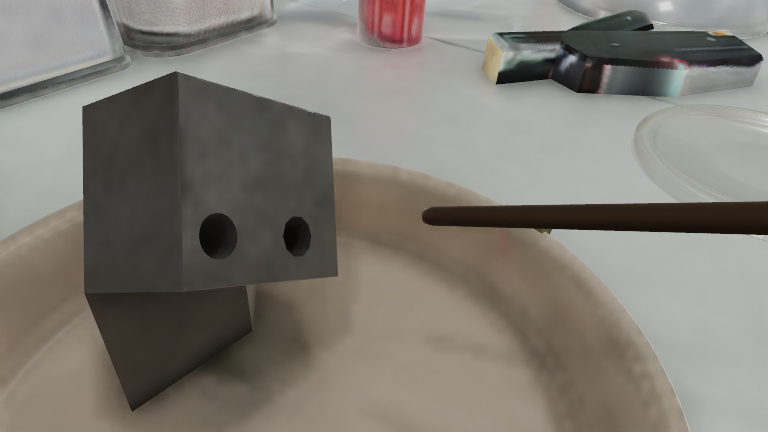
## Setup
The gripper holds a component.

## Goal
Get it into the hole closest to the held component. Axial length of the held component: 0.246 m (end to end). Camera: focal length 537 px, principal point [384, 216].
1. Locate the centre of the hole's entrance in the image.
[297, 236]

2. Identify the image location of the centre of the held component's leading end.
[425, 216]

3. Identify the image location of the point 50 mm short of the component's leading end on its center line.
[700, 217]

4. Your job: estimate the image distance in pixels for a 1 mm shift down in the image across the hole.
4.2

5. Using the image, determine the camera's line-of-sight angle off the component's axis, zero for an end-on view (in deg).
65°

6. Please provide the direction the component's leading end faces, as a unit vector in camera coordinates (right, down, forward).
[-0.87, -0.01, 0.49]

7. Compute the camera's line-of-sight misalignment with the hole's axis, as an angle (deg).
47°

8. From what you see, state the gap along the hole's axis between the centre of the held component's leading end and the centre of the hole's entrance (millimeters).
32.5 mm

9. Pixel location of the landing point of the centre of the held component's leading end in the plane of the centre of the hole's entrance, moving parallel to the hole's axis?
[308, 227]

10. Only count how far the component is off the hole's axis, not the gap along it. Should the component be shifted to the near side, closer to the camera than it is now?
Yes

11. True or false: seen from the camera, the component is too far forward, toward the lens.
False

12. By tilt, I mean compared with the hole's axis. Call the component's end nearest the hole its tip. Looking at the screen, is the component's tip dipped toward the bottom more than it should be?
No

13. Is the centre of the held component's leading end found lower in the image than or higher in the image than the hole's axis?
Higher

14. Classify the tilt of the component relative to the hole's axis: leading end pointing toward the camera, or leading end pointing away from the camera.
Toward

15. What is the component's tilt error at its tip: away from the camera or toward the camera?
The tip is off by 4° toward the camera.
